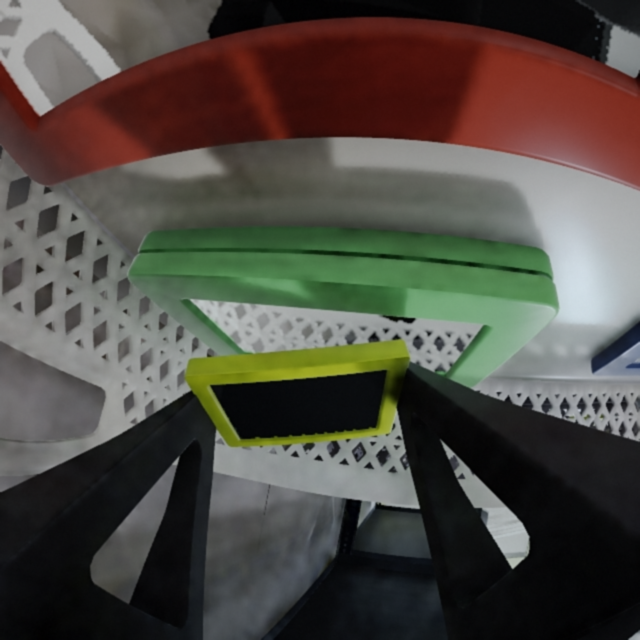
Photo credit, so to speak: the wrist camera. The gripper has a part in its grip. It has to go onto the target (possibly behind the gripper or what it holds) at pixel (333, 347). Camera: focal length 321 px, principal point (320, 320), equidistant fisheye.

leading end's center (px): (302, 395)
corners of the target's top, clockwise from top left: (117, 274), (570, 306), (472, 390), (226, 362)
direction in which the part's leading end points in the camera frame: [-0.08, -0.69, 0.72]
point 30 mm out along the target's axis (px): (316, 448)
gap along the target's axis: 15.7 mm
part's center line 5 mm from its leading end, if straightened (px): (298, 412)
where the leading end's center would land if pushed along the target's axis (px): (311, 344)
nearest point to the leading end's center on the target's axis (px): (325, 399)
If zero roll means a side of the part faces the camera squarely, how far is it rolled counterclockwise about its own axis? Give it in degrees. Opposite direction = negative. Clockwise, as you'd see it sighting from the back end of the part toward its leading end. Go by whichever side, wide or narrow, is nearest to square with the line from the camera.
+4
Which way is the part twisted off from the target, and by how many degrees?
Clockwise, 5°
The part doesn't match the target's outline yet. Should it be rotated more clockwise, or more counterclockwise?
It should be rotated more counterclockwise.
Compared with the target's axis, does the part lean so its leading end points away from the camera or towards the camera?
away
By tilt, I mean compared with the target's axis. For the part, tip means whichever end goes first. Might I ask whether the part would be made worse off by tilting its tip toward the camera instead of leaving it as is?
No
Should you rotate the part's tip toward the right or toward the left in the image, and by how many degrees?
Toward the right, 12°
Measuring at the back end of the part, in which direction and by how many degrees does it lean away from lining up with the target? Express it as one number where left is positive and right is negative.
-12°
